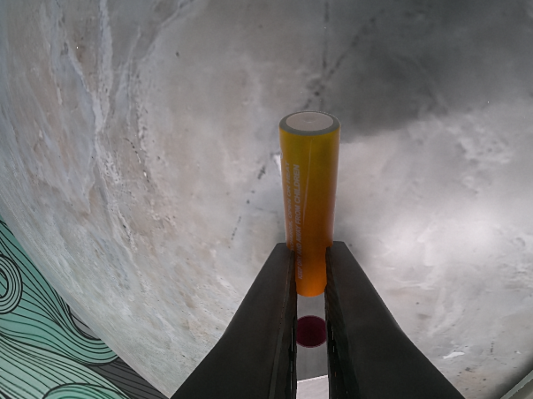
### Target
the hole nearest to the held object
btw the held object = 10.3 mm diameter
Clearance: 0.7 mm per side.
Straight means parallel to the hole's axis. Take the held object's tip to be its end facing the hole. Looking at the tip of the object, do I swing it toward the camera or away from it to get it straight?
Toward
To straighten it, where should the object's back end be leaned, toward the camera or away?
It should be leaned away from the camera.
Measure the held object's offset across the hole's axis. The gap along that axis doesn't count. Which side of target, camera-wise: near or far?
Near.
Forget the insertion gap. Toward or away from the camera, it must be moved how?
Away from the camera
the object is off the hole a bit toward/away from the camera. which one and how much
toward, 2.3 mm
